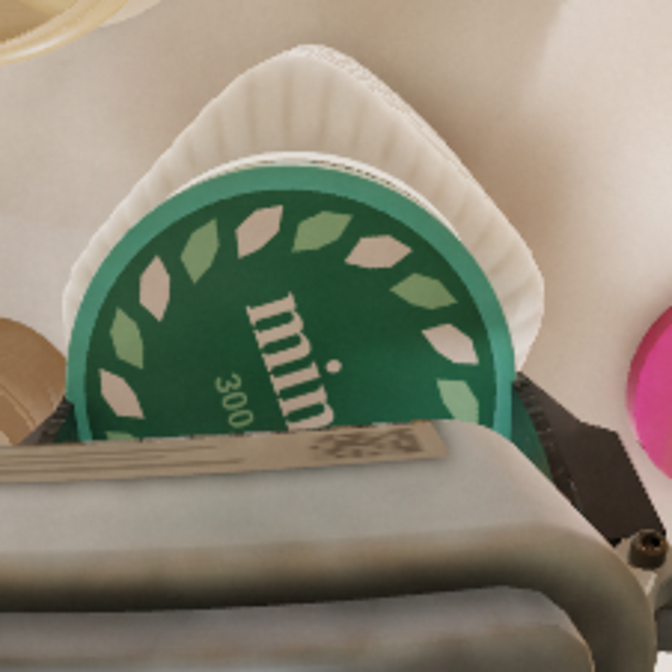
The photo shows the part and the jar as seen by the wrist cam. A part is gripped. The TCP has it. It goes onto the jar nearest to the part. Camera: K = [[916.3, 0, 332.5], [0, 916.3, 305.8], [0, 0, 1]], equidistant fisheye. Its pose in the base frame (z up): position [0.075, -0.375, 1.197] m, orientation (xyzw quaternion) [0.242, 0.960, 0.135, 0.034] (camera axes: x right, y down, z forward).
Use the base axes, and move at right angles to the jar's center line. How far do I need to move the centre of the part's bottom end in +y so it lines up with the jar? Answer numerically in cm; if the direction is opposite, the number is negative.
-0.1
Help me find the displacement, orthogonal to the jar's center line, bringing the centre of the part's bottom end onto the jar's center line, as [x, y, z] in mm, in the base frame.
[-0.9, -0.9, 0.0]
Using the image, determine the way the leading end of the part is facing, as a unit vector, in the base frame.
[0.05, 0.08, -1.00]
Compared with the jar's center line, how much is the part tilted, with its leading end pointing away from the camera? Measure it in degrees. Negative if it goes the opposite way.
5
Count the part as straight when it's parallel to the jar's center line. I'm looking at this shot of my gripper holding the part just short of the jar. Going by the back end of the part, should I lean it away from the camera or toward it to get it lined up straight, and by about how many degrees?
Away from the camera, 5°
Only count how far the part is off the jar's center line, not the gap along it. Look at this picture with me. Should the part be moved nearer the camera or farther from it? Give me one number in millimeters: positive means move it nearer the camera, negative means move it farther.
+1 mm
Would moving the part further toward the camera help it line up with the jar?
Yes
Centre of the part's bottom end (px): (291, 381)
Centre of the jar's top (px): (294, 366)
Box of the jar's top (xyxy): [90, 160, 498, 544]
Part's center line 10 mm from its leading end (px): (289, 395)
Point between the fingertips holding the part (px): (292, 379)
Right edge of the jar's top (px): (498, 389)
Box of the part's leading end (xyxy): [78, 161, 507, 576]
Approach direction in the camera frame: [0.00, -0.28, 0.96]
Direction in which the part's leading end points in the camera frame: [0.00, -0.18, 0.98]
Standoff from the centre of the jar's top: 0.6 cm
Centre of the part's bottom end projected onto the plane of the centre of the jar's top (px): (292, 371)
